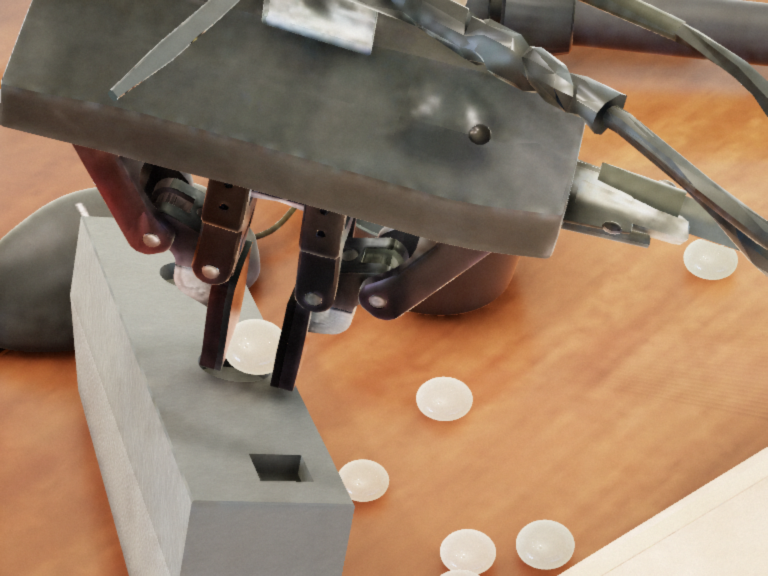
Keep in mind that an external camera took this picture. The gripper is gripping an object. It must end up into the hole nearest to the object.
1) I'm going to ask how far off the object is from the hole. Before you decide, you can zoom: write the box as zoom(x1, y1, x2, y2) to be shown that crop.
zoom(150, 260, 330, 440)
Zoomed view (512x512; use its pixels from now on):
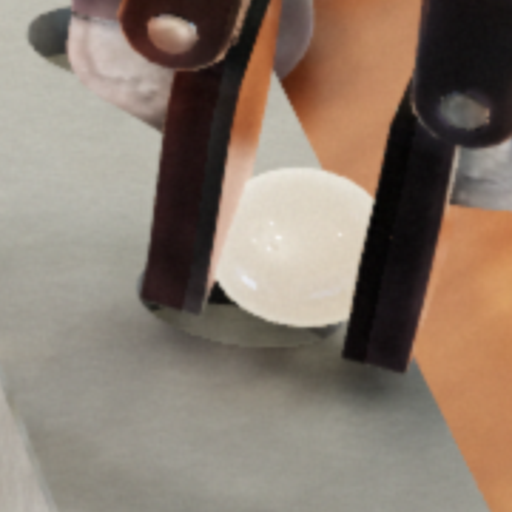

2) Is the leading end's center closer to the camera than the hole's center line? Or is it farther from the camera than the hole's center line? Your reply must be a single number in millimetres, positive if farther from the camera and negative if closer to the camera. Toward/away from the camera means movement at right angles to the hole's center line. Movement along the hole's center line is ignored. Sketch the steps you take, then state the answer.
Leading end at [296, 273], hole at [240, 299]
Gap along the axis ≈ 5.3 mm
Pushed straight in, it lands at [289, 318]
Its miss has a component of 10.6 px closer to the camera
Scale that way ≈ 4.07 px/mm
Offset = 10.6 / 4.07 = 2.6 mm
=> -2.6

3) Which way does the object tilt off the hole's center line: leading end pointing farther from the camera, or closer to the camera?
farther

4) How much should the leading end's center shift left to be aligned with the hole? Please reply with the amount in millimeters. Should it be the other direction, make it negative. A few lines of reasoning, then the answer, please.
Leading end at [296, 273], hole at [240, 299]
Gap along the axis ≈ 5.3 mm
Pushed straight in, it lands at [289, 318]
Its miss has a component of 50.6 px right
Scale that way ≈ 9.42 px/mm
Offset = 50.6 / 9.42 = 5.4 mm
=> 5.4

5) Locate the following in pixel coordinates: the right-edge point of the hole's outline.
[345, 317]

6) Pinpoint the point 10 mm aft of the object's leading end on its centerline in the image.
[307, 209]

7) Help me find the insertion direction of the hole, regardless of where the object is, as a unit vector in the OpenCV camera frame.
[-0.17, 0.90, 0.40]

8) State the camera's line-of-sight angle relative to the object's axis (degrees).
43°

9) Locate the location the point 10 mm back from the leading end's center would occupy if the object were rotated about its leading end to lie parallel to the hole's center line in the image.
[311, 189]
